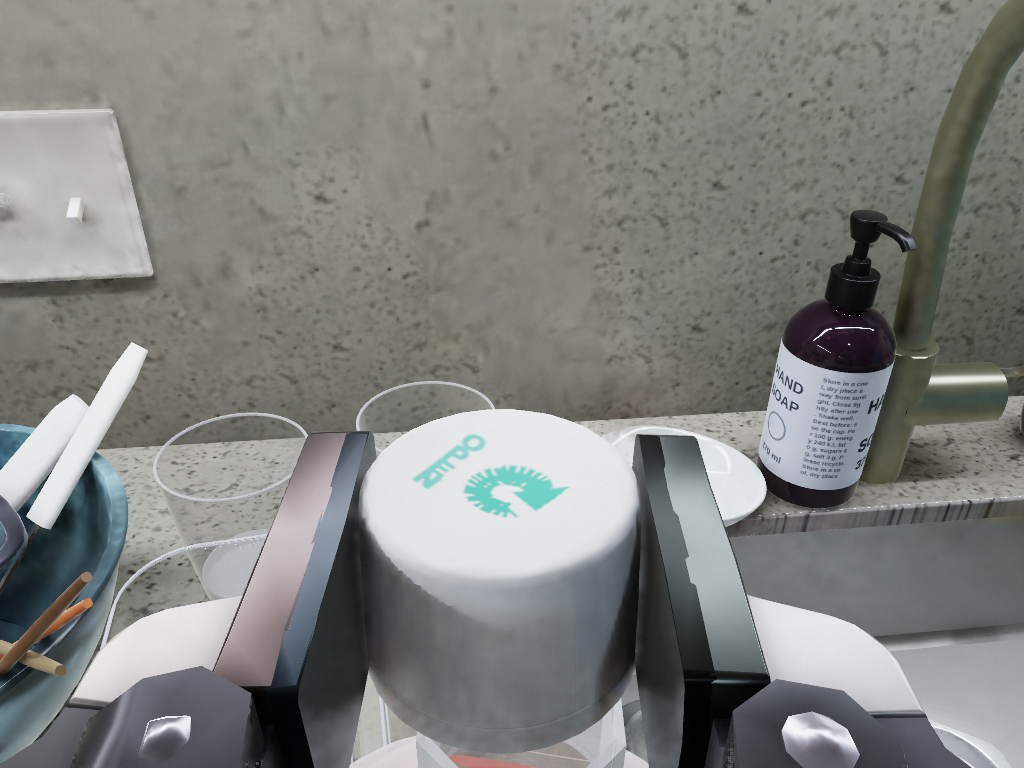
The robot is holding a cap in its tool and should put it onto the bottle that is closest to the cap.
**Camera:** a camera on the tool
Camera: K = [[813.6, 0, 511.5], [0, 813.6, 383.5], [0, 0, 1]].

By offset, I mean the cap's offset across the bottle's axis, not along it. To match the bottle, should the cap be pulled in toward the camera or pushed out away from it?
Pulled in
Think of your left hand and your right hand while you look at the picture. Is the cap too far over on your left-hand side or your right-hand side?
It's too far over on the left-hand side.
